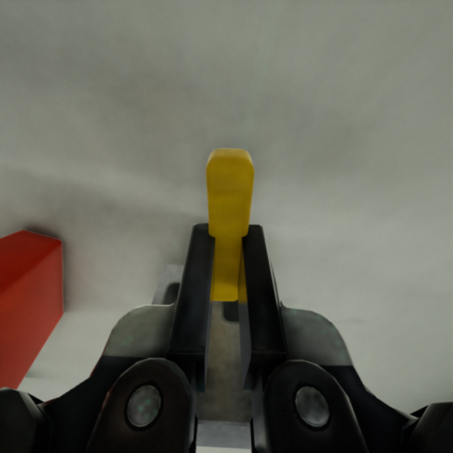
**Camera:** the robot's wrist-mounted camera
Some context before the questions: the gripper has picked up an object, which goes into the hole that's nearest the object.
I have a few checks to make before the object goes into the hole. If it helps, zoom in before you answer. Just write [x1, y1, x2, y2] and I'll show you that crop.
[80, 170, 290, 380]
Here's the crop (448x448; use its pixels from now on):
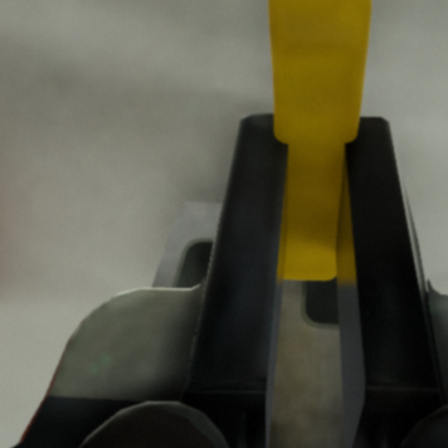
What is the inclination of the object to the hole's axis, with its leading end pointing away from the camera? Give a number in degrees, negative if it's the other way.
-2
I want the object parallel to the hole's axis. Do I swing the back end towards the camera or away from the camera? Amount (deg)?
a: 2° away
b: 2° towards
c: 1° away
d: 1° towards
b
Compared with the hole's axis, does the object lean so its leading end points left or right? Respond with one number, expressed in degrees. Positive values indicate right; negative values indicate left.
1
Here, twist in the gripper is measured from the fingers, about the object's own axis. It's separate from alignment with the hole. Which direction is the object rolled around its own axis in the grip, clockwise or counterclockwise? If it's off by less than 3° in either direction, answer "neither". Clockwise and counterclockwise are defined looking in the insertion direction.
neither
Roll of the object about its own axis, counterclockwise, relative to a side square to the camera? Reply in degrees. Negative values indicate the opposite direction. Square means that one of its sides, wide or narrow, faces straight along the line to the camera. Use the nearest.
-1
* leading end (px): (307, 257)
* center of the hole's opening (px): (344, 284)
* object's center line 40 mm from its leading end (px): (315, 61)
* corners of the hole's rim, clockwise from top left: (308, 246), (379, 250), (386, 327), (304, 322)
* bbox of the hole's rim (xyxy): [304, 246, 386, 327]
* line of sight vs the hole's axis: 32°
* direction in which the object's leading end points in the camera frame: [-0.03, 0.80, 0.59]
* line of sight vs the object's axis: 37°
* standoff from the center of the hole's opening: 8.2 mm
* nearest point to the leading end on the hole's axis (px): (348, 258)
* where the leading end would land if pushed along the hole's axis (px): (306, 282)
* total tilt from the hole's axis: 3°
